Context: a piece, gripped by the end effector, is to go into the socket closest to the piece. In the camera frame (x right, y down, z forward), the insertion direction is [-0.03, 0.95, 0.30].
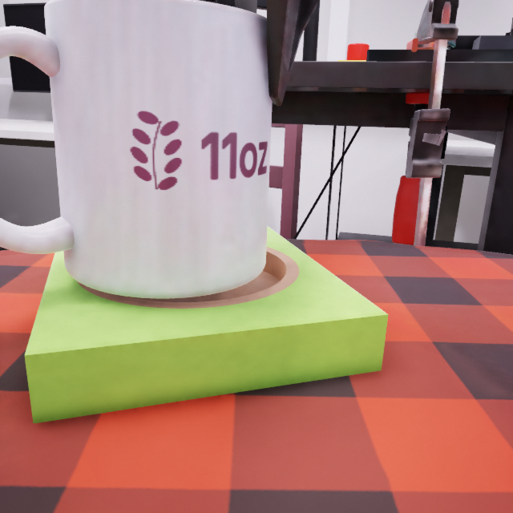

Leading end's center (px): [169, 264]
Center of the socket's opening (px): [190, 265]
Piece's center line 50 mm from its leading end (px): [168, 146]
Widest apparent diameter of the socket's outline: 197 px
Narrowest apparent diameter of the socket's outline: 62 px
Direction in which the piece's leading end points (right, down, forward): [-0.05, 0.95, 0.31]
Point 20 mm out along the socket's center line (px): [190, 221]
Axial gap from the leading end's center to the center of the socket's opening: 2.3 mm
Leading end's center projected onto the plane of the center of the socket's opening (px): [169, 269]

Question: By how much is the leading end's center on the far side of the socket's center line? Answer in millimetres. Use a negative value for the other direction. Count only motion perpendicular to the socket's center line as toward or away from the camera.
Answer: -4.9

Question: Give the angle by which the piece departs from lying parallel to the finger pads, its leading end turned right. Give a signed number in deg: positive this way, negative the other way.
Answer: 0

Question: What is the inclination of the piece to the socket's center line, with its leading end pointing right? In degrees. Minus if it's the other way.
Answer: -1
